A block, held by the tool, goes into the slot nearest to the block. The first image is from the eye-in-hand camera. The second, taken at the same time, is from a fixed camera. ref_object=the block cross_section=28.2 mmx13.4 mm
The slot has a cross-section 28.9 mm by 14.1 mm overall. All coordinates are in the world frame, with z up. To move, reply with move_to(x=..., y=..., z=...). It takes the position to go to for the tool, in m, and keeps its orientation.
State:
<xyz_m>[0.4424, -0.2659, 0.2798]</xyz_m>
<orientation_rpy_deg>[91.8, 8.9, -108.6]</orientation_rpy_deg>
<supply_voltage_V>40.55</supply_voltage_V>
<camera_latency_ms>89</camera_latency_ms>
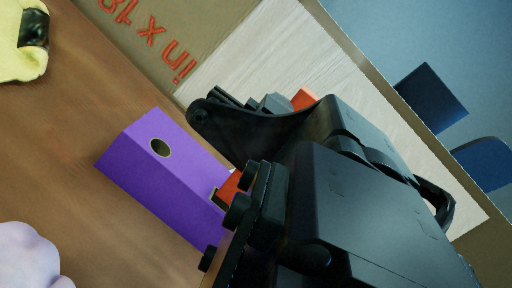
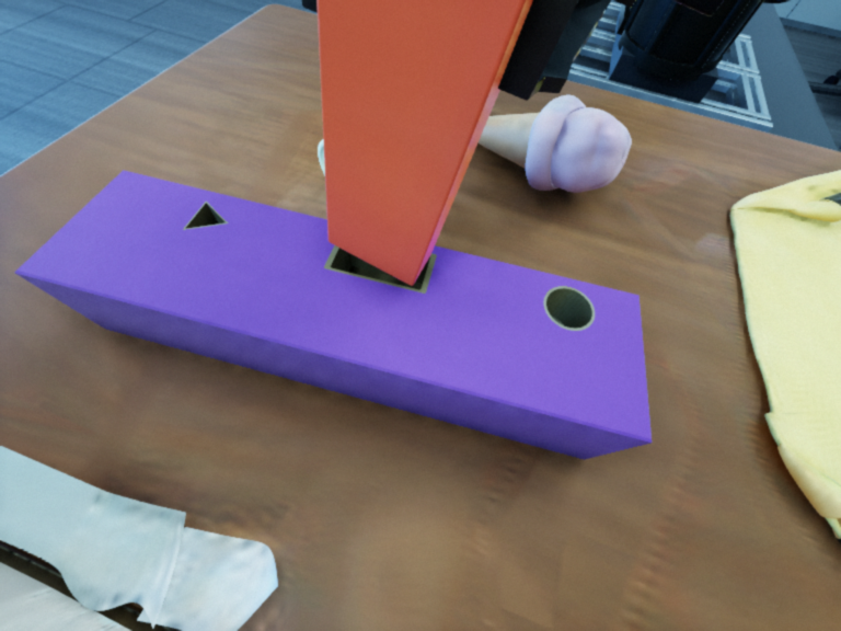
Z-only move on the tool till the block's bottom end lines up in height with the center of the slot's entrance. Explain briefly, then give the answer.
Now at [0.4424, -0.2659, 0.2798]
Move by [0.0000, 0.0000, -0.0054]
x: 0.4424 + 0.0000 = 0.4424
y: -0.2659 + 0.0000 = -0.2659
z: 0.2798 - 0.0054 = 0.2744
So: move_to(x=0.4424, y=-0.2659, z=0.2744)
